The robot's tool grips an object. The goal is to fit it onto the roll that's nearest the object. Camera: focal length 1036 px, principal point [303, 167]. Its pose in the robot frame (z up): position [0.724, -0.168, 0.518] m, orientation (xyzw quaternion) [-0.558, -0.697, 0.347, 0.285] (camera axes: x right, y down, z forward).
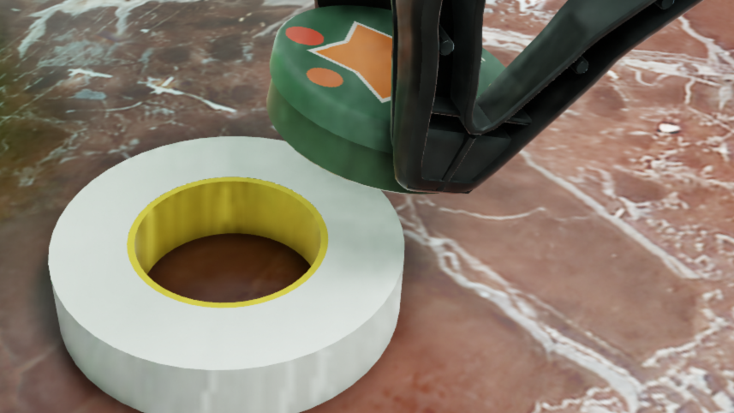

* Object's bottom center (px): [380, 128]
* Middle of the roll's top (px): [228, 237]
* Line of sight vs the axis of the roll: 50 degrees
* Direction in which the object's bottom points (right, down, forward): [-0.22, 0.82, 0.53]
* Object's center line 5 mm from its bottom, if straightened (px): [381, 106]
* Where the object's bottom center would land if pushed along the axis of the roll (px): [374, 217]

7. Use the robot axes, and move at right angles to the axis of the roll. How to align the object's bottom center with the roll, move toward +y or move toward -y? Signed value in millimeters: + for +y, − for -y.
-28.1

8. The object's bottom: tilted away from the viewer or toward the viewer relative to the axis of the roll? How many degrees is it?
Toward, 4 degrees

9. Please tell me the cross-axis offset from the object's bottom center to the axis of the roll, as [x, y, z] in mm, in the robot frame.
[13.0, -28.1, 0.0]

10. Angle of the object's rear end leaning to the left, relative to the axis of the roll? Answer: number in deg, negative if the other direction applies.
-12

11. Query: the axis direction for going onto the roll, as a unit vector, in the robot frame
[0.00, 0.00, -1.00]

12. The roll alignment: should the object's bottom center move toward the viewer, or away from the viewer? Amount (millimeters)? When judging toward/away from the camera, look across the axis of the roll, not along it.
Toward, 6.9 mm

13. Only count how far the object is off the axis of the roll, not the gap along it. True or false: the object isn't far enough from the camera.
False

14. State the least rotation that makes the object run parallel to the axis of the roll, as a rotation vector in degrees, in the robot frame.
[11, 6, 0]
